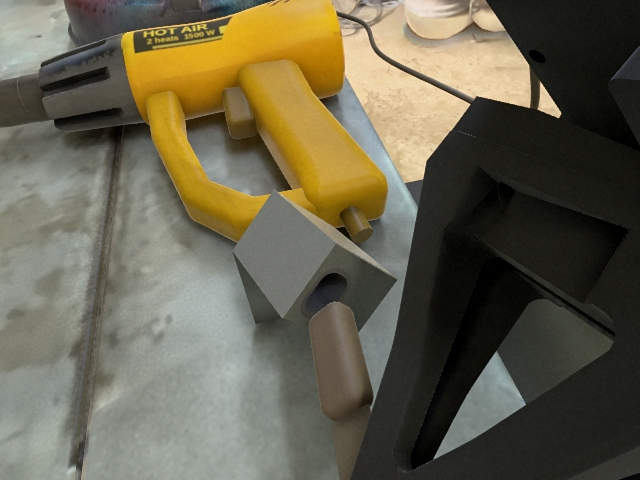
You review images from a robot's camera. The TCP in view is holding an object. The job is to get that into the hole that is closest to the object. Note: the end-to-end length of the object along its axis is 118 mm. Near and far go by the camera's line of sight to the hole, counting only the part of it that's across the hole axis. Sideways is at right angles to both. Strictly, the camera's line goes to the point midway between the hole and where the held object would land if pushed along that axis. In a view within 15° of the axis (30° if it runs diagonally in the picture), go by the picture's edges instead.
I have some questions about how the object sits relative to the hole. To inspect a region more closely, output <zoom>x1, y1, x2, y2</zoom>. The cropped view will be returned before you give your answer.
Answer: <zoom>230, 180, 530, 480</zoom>
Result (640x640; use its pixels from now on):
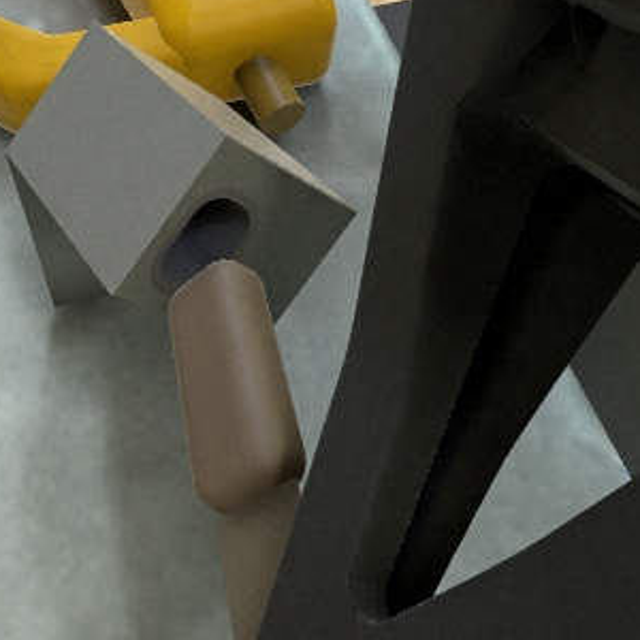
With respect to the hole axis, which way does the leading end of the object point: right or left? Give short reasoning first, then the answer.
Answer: Leading end at (211, 280)
30 mm back along its center line: (250, 477)
If it were straight, that would be at (342, 425)
The difference has a component of 103.4 px left
At about 8.5 px/mm, that's 103.4 / 8.5 = 12.2 mm
Its tail end leans asin(12.2 / 30) = 24° that way, so its leading end points right
=> Right
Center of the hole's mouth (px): (205, 245)
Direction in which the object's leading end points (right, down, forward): [-0.14, -0.65, 0.75]
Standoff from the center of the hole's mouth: 7.0 mm
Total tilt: 24°
